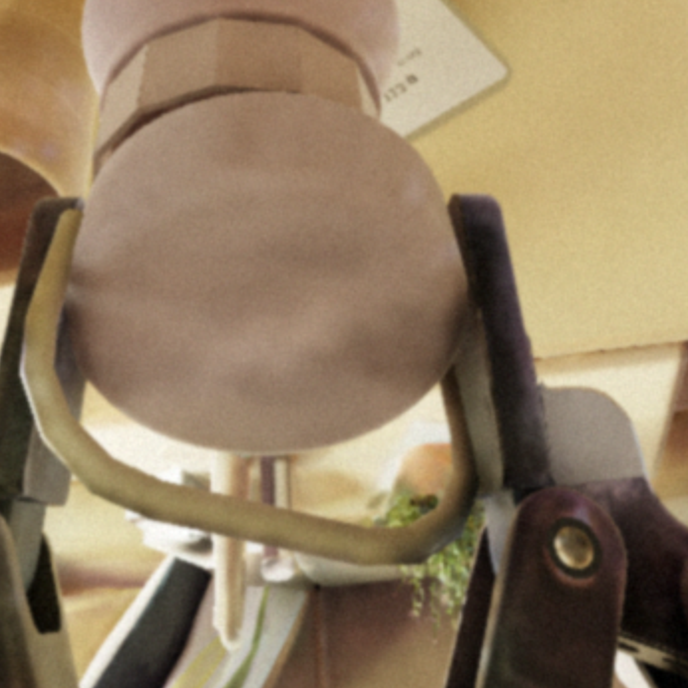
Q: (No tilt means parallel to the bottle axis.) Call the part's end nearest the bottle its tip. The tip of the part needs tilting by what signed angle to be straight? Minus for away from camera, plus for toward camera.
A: +8.6°
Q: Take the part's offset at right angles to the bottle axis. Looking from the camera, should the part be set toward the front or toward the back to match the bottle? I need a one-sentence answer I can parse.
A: It should be set toward the back.
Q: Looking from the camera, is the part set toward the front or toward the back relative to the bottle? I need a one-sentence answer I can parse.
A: It is set toward the front.
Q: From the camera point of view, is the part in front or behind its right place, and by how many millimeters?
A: In front, 2.8 mm
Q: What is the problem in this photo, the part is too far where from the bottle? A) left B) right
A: B
